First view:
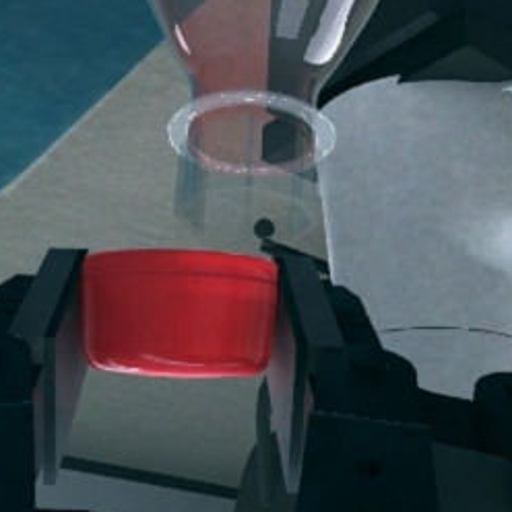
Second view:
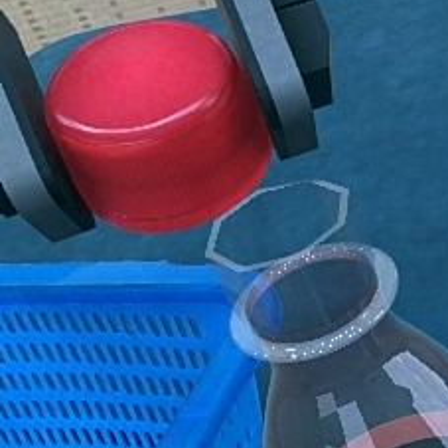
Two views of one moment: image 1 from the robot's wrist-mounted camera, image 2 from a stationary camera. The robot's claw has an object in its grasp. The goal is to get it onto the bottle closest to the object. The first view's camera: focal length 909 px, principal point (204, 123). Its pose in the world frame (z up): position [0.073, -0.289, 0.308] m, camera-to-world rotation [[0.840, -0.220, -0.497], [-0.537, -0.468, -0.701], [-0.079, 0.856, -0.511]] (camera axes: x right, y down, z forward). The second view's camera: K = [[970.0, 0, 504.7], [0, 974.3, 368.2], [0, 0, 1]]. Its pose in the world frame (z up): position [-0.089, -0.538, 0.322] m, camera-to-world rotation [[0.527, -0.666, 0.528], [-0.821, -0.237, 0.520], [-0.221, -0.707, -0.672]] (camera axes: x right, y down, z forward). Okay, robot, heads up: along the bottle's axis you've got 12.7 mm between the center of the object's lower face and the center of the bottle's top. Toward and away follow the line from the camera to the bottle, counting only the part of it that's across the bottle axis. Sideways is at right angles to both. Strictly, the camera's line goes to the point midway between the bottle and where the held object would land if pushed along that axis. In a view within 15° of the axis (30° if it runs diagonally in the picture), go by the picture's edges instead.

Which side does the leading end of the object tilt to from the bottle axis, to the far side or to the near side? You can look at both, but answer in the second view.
far side
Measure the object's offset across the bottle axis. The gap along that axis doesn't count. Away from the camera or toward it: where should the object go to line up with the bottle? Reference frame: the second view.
Toward it
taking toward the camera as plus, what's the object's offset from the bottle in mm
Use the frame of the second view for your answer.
-9.1 mm
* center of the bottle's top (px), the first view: (246, 219)
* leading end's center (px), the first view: (181, 261)
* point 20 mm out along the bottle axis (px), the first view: (240, 326)
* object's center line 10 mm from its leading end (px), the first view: (178, 323)
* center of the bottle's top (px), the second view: (278, 222)
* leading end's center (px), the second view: (177, 161)
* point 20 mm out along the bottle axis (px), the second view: (229, 117)
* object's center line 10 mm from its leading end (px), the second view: (155, 114)
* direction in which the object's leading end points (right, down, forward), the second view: [0.07, 0.55, 0.83]
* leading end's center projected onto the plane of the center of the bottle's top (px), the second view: (210, 223)
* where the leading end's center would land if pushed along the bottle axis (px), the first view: (187, 192)
